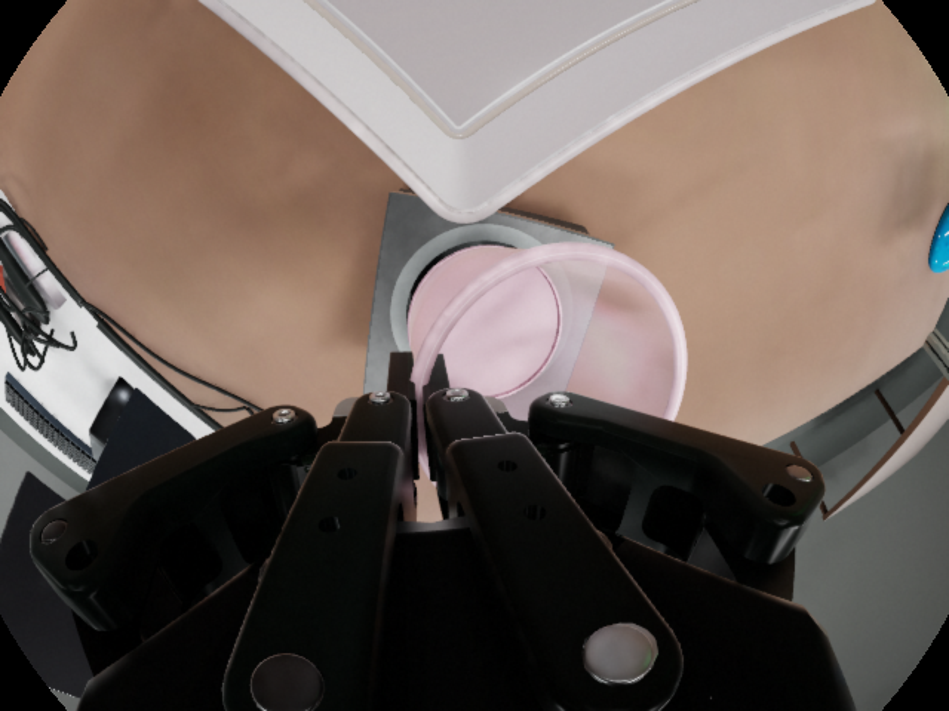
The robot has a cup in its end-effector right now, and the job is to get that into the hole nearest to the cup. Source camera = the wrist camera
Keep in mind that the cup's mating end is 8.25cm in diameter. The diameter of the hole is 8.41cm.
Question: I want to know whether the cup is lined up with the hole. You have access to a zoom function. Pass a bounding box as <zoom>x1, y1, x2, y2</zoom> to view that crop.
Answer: <zoom>280, 190, 620, 530</zoom>
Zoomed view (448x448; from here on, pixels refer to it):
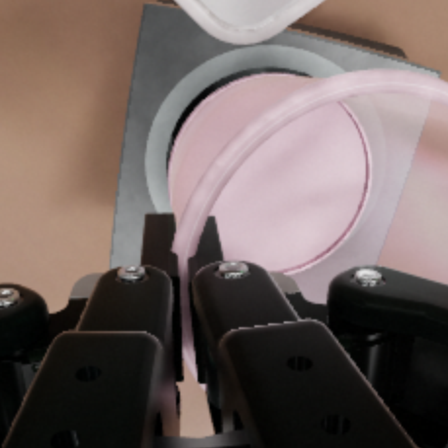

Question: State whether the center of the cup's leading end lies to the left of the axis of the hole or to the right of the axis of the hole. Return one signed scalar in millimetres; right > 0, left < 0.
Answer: 0.8

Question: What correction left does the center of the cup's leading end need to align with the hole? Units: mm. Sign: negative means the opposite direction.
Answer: 0.8

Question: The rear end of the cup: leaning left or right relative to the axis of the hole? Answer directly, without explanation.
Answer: Right

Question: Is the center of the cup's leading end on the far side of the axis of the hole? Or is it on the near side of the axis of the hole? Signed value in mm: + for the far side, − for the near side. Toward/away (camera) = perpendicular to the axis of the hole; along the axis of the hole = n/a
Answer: 0.4

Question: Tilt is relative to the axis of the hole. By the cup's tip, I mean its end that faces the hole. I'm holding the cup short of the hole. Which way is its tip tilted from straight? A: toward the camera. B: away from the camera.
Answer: B

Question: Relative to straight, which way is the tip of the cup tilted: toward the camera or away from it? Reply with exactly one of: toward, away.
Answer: away

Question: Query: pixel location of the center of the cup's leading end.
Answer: (273, 178)

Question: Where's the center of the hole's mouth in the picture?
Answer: (268, 168)

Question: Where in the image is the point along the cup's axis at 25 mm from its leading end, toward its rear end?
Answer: (291, 195)

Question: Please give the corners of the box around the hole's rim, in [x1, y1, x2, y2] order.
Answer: [166, 67, 367, 256]

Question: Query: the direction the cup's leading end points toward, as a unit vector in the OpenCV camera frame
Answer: [-0.22, -0.31, 0.93]

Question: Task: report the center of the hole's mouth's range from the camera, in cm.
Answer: 20.3 cm

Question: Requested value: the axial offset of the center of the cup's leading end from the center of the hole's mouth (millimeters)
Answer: 10.6

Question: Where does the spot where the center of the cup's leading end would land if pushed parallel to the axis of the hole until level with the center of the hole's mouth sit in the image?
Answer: (270, 169)

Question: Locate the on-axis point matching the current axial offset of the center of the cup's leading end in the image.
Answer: (270, 177)
